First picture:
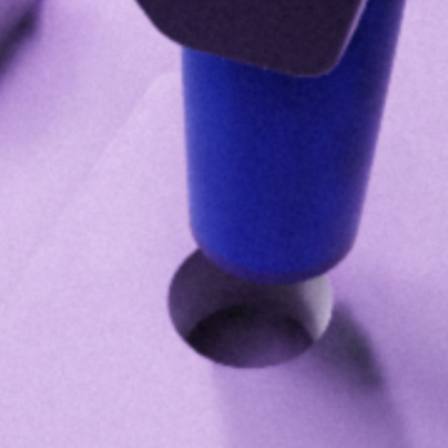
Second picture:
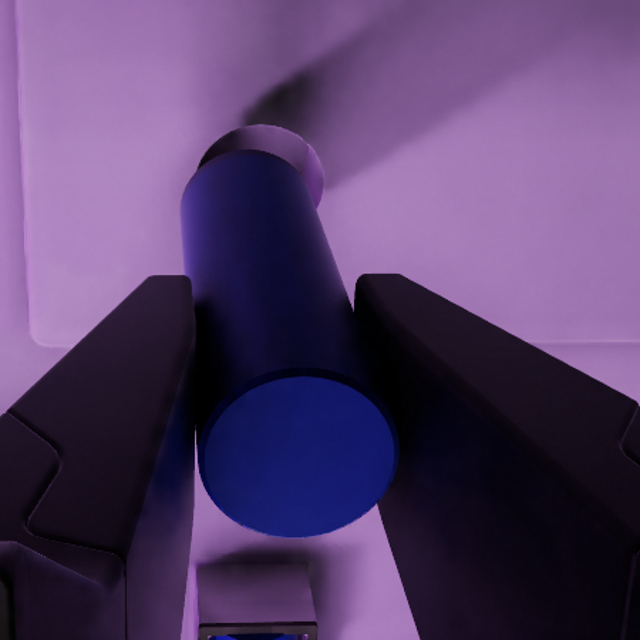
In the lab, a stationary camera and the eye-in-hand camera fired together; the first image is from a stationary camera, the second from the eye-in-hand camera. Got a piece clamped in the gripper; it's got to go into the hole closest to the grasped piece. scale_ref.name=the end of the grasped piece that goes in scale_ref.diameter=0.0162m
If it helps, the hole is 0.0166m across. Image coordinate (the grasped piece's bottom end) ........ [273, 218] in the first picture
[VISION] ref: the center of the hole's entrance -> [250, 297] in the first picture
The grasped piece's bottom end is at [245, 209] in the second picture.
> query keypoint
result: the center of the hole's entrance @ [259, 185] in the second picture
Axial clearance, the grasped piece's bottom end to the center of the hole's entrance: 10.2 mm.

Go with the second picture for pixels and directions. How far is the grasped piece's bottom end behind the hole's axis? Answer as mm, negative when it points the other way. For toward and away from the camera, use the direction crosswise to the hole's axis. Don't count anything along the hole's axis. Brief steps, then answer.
The second picture: leading end at [245, 209], hole at [259, 185]
The first picture: leading end at [273, 218], hole at [250, 297]
Let g be the gap along the axis, d the offset away from the second picture's camera, and s the offset to the right in the second picture
s ≈ -2.3 mm
In the second picture it looks 2.5 mm out along the axis: 0.41 g + 0.91 d + 0.02 s = 2.5
In the first picture it looks 7.5 mm out along the axis: 0.57 g + 0.12 d - 0.81 s = 7.5
Solving: g = 10.3 mm, d = -1.8 mm
Answer: -1.8
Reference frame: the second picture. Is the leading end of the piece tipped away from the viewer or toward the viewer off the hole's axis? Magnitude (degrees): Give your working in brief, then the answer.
Leading end at [245, 209]
30 mm back along its center line: [269, 337]
If it were straight, that would be at [271, 343]
The difference has a component of 6.1 px toward the viewer
At about 9.09 px/mm, that's 6.1 / 9.09 = 0.7 mm
Its rear end leans asin(0.7 / 30) = 1° that way, so its leading end points away from the viewer
Answer: Away, 1°
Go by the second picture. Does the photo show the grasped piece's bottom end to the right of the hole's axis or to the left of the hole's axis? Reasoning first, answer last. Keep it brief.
Leading end at [245, 209], hole at [259, 185]
Gap along the axis ≈ 10.2 mm
Pushed straight in, it lands at [239, 176]
Its miss has a component of 17.5 px to the left
Scale that way ≈ 7.66 px/mm
Offset = 17.5 / 7.66 = 2.3 mm
Answer: Left
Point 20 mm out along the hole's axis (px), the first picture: [251, 160]
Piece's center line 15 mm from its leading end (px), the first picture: [283, 99]
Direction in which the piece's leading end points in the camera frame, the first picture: [-0.01, 0.47, 0.88]
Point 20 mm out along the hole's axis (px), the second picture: [275, 257]
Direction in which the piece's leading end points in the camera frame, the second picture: [-0.03, -0.31, 0.95]
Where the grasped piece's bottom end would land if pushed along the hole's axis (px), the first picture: [271, 281]
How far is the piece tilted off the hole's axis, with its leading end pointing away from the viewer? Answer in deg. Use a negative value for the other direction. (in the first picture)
0
